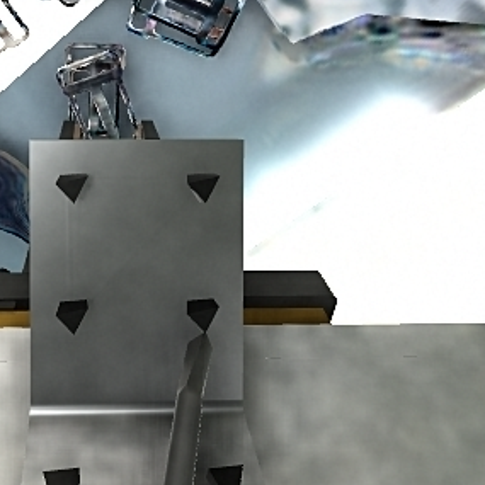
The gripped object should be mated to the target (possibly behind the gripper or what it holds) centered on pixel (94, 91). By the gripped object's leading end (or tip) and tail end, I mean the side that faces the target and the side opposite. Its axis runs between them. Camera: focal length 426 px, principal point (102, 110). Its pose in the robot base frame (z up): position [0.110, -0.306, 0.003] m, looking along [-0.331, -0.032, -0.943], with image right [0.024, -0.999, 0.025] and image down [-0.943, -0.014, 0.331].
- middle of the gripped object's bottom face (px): (102, 105)
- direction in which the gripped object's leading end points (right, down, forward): [-0.02, -0.36, 0.93]
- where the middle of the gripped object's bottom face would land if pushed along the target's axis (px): (101, 96)
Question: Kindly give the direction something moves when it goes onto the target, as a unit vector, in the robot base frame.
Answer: [0.00, 0.00, -1.00]
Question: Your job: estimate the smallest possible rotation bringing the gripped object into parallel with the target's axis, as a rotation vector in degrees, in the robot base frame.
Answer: [0, 1, 0]
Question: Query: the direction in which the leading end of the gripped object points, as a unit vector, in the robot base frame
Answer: [0.03, 0.00, -1.00]
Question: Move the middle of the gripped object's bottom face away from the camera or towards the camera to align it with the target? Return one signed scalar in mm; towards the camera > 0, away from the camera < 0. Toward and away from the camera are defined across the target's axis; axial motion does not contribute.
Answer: +2.1
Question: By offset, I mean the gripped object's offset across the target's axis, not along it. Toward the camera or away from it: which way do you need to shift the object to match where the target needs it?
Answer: Toward
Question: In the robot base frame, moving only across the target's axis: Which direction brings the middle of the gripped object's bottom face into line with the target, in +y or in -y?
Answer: +y
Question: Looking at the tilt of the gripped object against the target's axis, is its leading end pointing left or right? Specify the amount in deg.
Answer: right, 0.2°
